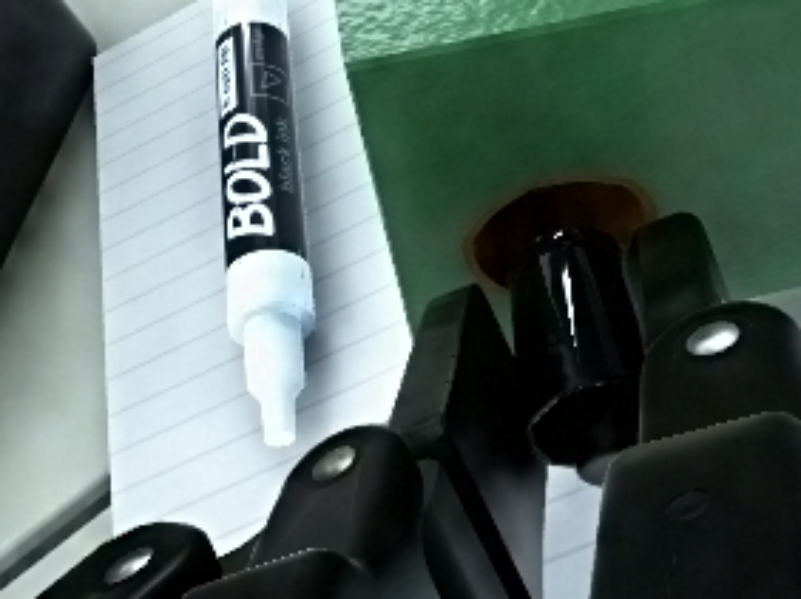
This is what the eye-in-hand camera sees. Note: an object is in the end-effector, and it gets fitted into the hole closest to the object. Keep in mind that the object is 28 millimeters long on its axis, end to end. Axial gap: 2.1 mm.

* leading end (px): (566, 265)
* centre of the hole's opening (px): (561, 239)
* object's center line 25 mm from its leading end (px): (611, 443)
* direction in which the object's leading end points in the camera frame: [-0.09, -0.71, 0.70]
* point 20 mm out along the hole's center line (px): (601, 381)
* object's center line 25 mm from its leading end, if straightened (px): (618, 450)
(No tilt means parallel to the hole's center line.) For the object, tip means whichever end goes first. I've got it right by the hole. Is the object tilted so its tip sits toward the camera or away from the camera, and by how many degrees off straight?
Tip away from the camera, 4°
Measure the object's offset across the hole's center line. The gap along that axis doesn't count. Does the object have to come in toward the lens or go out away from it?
in
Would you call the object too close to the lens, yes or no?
No
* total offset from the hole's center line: 2.7 mm
